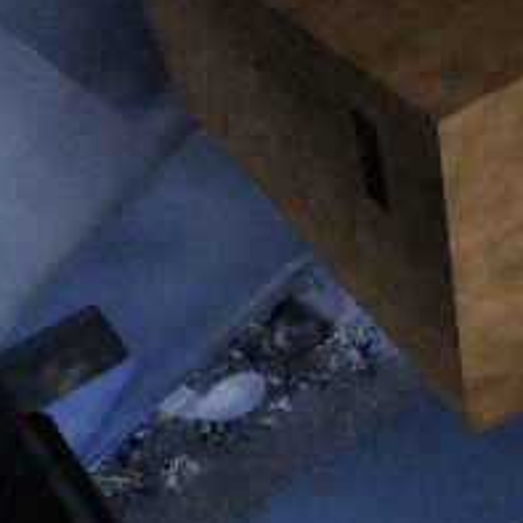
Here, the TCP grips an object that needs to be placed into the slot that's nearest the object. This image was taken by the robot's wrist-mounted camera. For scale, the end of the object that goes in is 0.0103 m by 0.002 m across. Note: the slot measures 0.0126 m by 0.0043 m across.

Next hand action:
Move the object 3.2 mm up in the image and 4.0 mm toward the camera. Then slide it straight in.

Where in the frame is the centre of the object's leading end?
(115, 329)

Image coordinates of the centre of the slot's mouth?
(371, 164)

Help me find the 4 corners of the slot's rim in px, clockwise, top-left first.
(349, 106), (376, 127), (391, 218), (367, 195)

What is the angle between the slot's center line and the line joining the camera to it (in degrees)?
71.5°

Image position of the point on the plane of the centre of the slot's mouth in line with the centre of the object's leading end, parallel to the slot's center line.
(375, 197)
